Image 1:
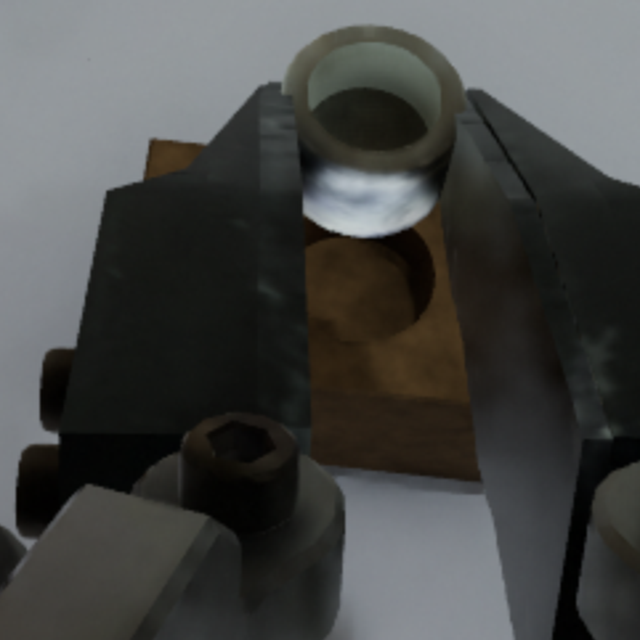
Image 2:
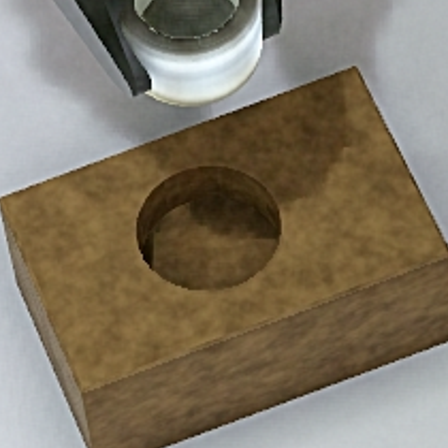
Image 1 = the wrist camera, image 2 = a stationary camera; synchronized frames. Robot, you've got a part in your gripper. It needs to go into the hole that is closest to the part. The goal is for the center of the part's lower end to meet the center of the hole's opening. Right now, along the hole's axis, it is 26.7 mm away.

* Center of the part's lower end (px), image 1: x=360, y=173
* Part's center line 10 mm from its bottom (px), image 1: x=372, y=107
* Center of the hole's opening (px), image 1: x=357, y=271
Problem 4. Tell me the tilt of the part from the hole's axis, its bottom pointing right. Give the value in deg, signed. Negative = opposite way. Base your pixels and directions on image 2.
-1
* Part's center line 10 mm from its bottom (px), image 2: x=187, y=2
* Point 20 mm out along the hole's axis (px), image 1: x=379, y=167
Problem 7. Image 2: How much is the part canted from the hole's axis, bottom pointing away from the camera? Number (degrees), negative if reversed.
1
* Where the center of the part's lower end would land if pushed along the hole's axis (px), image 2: x=209, y=185
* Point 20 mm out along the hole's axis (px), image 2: x=196, y=133
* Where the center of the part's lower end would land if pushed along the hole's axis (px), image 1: x=333, y=313
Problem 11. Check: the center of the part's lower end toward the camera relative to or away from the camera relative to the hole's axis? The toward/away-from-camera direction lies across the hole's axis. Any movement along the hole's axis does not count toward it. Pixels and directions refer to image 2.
Away
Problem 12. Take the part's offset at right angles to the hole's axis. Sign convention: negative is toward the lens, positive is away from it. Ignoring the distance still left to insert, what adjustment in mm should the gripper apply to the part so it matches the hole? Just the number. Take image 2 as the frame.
-5
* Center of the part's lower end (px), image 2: x=192, y=54
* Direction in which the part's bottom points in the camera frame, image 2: [0.15, 0.51, 0.85]
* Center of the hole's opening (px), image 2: x=208, y=227
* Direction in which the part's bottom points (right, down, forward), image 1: [-0.06, 0.54, 0.84]
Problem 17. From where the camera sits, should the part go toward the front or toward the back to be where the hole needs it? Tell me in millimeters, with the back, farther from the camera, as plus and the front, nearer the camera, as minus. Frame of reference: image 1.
+5 mm
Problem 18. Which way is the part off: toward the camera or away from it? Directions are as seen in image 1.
Toward the camera, 5 mm.
